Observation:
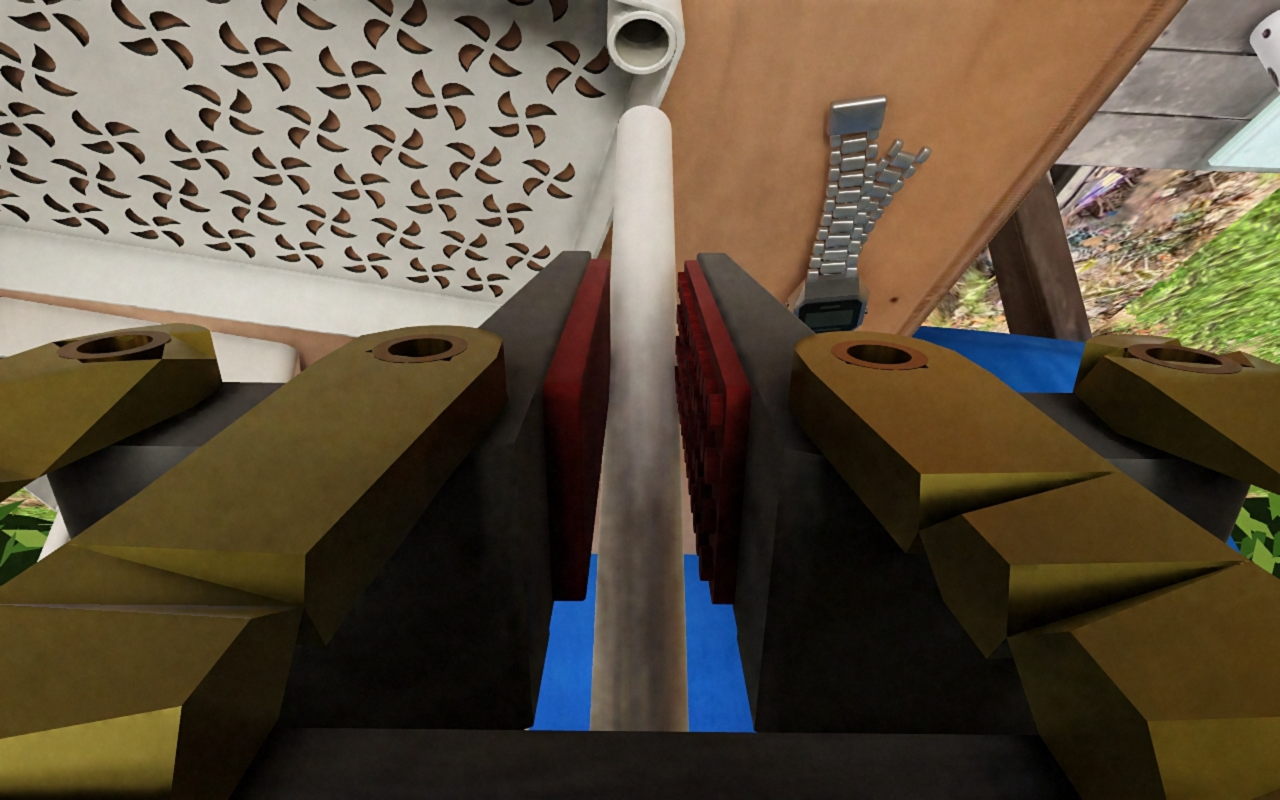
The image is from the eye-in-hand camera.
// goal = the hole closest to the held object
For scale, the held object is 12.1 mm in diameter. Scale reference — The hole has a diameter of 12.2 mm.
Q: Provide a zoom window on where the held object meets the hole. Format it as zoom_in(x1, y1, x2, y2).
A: zoom_in(450, 0, 830, 380)
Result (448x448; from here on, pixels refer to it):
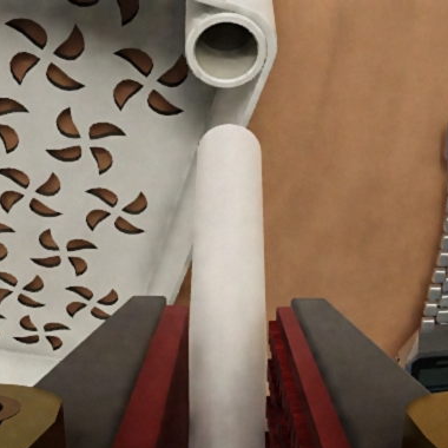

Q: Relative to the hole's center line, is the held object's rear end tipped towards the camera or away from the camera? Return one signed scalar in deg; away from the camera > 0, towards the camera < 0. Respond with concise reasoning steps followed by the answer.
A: If it were straight, the held object would be seen about 43° from end-on
It's seen about 34° from end-on
Its rear end leans 43 - 34 = 9° towards the camera, so its leading end points away from the camera
Answer: -9

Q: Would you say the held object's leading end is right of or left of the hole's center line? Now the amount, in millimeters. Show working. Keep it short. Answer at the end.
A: Leading end at [229, 152], hole at [226, 53]
Gap along the axis ≈ 20.4 mm
Pushed straight in, it lands at [227, 79]
Its miss has a component of 1.0 px right
Scale that way ≈ 5.02 px/mm
Offset = 1.0 / 5.02 = 0.2 mm
Answer: 0.2 mm right

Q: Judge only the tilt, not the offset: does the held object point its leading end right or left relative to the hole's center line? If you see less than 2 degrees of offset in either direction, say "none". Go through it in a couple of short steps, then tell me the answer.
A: Leading end at [229, 152]
50 mm back along its center line: [227, 346]
If it were straight, that would be at [233, 375]
The difference has a component of 5.2 px left
At about 6.26 px/mm, that's 5.2 / 6.26 = 0.8 mm
Its rear end leans asin(0.8 / 50) = 1° that way, so its leading end points right
Answer: none

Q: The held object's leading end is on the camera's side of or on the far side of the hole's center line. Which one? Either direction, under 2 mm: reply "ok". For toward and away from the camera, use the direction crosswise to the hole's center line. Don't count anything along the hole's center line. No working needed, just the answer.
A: Far side

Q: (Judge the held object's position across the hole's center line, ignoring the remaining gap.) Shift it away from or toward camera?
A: Toward

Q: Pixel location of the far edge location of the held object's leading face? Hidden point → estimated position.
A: [229, 180]

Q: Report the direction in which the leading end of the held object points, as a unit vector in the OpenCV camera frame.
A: [0.01, -0.83, 0.56]

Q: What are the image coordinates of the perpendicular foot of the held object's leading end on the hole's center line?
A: [227, 127]
